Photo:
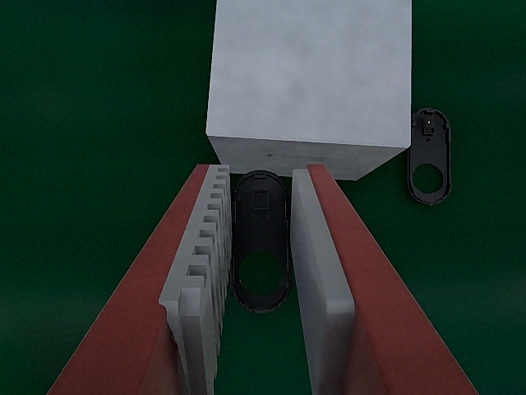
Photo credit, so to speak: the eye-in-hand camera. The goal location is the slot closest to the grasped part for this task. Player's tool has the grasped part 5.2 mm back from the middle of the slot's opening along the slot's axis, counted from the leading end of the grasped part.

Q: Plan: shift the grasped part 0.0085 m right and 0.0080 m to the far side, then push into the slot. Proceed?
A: Not yet. Swing the grasped part's rear end 4° left, pivoting on its leading end. Then make that move, and guide it straight in.
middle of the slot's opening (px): (295, 158)
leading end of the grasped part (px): (260, 169)
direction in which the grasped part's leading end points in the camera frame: [0.00, -0.99, 0.10]
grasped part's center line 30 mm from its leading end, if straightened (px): (252, 301)
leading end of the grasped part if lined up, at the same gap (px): (294, 178)
